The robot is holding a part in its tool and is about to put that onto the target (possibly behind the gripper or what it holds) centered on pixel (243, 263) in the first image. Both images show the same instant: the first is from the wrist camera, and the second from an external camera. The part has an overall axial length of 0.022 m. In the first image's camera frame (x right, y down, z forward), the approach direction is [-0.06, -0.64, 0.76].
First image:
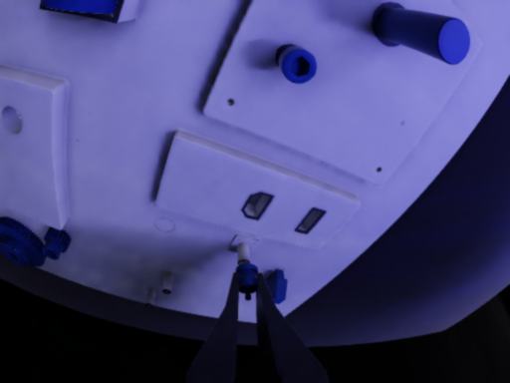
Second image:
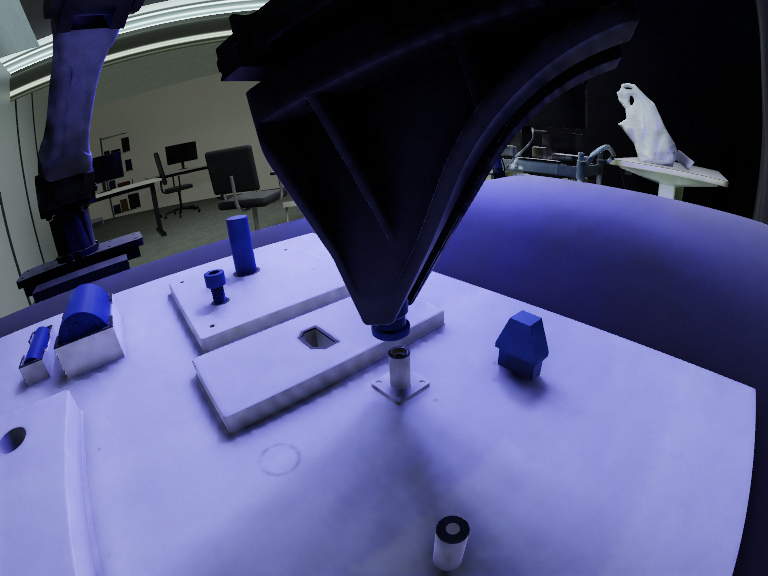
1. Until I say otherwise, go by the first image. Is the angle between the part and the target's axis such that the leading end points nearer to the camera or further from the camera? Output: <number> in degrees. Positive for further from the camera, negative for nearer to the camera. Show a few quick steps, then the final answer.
If it were straight, the part would be seen about 57° from end-on
It's seen about 57° from end-on
Its rear end leans 57 - 57 = 0°
Answer: 0

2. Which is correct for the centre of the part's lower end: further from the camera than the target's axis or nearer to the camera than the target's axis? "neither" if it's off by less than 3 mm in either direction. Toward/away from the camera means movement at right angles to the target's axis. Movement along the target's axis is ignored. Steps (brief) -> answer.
The first image: leading end at (246, 269), target at (243, 263)
The second image: leading end at (391, 331), target at (399, 351)
Let g be the gap along the axis, d the offset away from the first image's camera, and s the offset to the right in the first image
s ≈ 1.8 mm
In the first image it looks 3.9 mm out along the axis: 0.83 g + 0.56 d = 3.9
In the second image it looks -2.7 mm across the axis (right is positive): 0.91 d + 0.4 s = -2.7
Solving: g = 7.2 mm, d = -3.8 mm
Answer: nearer
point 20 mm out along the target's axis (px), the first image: (244, 289)
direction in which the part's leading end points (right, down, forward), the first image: [-0.05, -0.64, 0.77]
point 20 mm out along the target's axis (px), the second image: (396, 304)
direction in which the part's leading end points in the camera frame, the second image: [0.07, 0.91, 0.42]
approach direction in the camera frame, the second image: [0.06, 0.91, 0.41]
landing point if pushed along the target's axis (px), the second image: (391, 347)
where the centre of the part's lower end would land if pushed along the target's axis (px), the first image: (246, 260)
